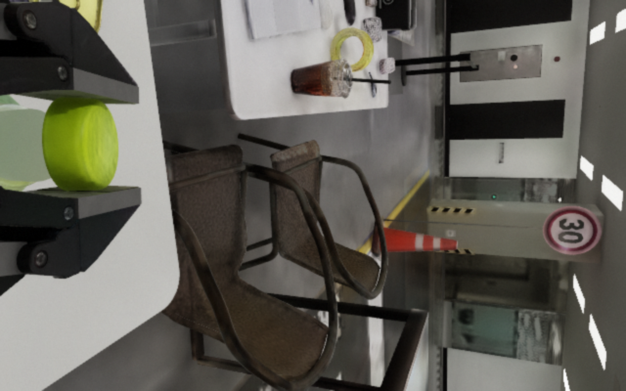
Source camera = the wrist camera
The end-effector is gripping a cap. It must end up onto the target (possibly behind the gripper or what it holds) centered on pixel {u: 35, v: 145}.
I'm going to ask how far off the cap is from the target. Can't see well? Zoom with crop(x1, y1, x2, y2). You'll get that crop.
crop(0, 50, 170, 220)
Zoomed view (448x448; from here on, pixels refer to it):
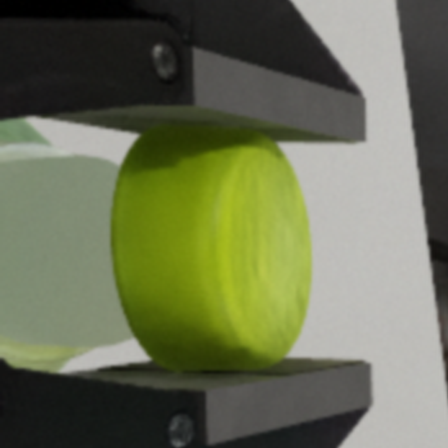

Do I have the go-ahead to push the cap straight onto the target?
Not yet. Tilt the cap's tail end 27° towards the camera, pivoting on its leading end. Move the cap 5 mm away from the camera. Then slide it straight on.
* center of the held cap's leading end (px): x=176, y=249
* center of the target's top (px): x=93, y=252
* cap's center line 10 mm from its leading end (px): x=259, y=250
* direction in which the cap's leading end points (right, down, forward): [-1.00, 0.01, -0.08]
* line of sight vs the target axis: 35°
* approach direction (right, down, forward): [-0.92, -0.03, 0.38]
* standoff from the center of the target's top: 22 mm
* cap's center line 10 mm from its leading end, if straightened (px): x=235, y=248
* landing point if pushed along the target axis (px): x=59, y=252
